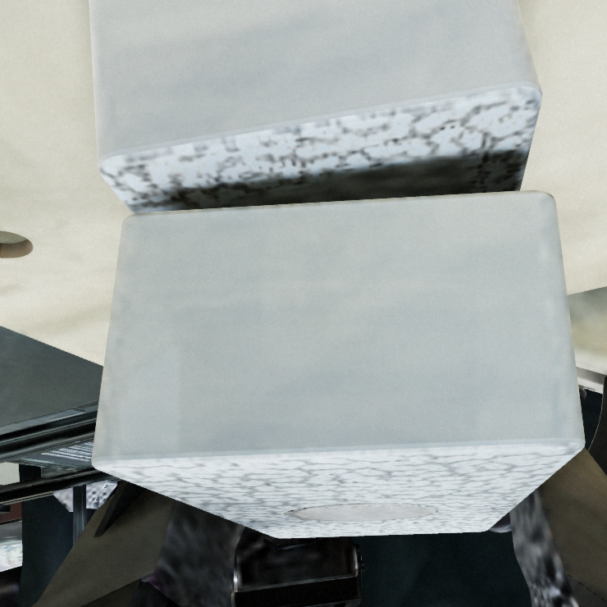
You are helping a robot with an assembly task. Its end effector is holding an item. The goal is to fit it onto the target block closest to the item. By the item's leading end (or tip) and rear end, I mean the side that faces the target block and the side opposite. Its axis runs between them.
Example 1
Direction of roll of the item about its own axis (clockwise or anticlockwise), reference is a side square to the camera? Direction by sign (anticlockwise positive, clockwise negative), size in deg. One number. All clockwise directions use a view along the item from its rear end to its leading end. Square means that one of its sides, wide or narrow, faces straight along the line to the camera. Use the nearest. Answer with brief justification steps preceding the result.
Across its leading end, its midline runs from (226, 353) to (503, 341)
Square to the camera, that would run from (224, 351) to (502, 344)
So it's rolled about 4° anticlockwise
Answer: 4
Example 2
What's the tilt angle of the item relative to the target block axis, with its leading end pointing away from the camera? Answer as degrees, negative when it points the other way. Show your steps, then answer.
If it were straight, the item would be seen about 71° from end-on
It's seen about 70° from end-on
Its rear end leans 71 - 70 = 1° nearer to the camera, so its leading end points further from the camera
Answer: 1
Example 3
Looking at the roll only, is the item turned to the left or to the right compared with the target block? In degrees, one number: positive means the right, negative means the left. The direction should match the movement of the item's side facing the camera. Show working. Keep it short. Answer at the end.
Across its leading end, its midline runs from (226, 353) to (503, 341)
Matched to the target block, that would run from (226, 354) to (504, 340)
So it's rolled about 1° to the right
Answer: 1
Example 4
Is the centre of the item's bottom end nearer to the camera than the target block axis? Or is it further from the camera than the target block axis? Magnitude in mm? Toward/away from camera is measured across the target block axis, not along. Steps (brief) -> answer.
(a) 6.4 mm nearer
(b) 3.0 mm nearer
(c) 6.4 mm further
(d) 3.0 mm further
Leading end at (363, 347), target block at (358, 300)
Gap along the axis ≈ 5.4 mm
Pushed straight on, it lands at (358, 309)
Its miss has a component of 9.0 px further from the camera
Scale that way ≈ 2.98 px/mm
Offset = 9.0 / 2.98 = 3.0 mm
Answer: d
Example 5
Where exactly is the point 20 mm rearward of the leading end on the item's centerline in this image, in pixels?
(367, 503)
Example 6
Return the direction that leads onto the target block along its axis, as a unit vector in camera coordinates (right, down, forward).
[-0.14, -0.94, 0.31]
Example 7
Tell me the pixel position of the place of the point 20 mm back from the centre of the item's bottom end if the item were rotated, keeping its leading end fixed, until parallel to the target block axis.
(385, 502)
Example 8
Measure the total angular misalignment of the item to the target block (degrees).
6°
